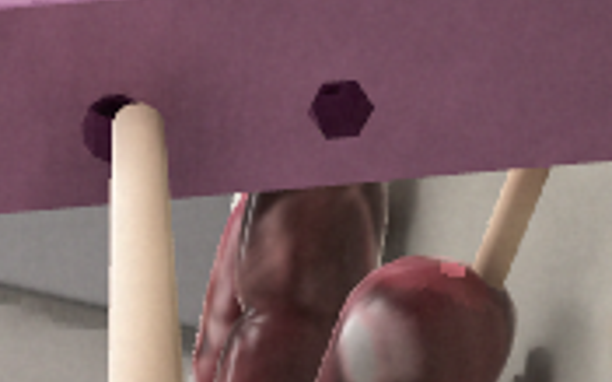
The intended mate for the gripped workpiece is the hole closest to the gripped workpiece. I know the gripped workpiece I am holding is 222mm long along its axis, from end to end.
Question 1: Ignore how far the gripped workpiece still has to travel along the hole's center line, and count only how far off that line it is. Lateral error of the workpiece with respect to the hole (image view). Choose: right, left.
Right

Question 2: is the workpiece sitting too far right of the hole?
yes
